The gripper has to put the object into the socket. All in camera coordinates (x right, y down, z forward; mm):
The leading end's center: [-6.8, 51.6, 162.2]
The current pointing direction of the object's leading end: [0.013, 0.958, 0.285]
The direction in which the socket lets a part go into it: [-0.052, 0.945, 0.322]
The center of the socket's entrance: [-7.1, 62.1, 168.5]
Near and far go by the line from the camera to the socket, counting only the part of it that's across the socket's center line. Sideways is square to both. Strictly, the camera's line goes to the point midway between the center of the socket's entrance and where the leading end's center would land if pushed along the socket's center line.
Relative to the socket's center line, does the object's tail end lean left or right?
Left
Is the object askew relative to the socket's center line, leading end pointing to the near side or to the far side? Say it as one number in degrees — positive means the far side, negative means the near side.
-2
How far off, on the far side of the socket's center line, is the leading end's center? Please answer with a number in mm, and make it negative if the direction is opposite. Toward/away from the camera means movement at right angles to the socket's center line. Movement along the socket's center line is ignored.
-2.7
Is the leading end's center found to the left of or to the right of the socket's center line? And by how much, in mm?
Left, 0.4 mm
